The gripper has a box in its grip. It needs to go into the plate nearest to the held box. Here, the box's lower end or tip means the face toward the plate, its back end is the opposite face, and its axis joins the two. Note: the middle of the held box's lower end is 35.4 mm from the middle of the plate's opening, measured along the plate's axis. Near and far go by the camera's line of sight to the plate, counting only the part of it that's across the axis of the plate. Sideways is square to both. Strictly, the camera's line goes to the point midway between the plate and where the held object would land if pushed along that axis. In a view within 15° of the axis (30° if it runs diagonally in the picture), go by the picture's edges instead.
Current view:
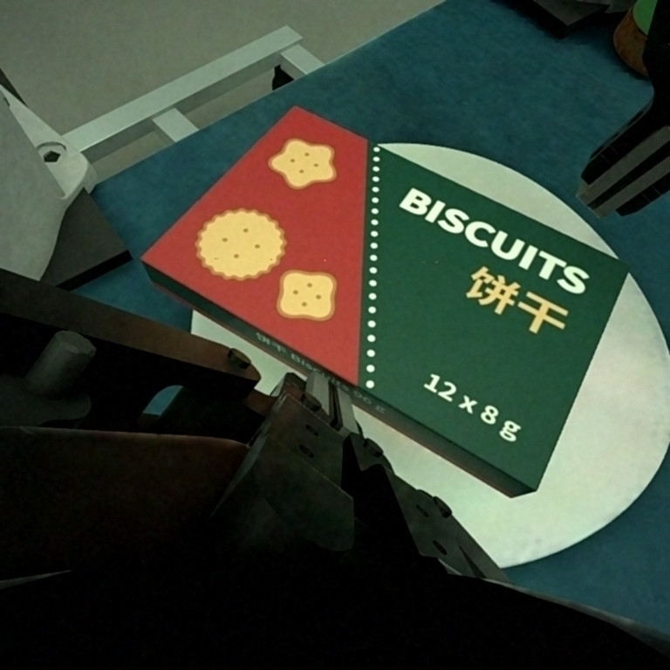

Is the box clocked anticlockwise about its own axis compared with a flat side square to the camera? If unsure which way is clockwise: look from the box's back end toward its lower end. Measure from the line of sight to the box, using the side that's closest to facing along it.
no

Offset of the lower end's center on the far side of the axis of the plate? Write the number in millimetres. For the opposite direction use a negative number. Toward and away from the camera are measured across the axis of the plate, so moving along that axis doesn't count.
-18.9

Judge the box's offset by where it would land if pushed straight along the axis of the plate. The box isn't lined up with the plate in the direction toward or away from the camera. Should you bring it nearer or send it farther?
Farther

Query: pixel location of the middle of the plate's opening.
(438,320)

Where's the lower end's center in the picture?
(389,287)

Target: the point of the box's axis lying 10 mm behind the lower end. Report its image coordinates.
(395,273)

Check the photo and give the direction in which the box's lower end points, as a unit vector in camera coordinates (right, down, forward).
[-0.09, 0.43, 0.90]

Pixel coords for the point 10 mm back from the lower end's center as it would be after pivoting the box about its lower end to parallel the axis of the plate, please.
(395,273)

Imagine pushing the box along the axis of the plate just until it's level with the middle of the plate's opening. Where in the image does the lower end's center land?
(373,328)
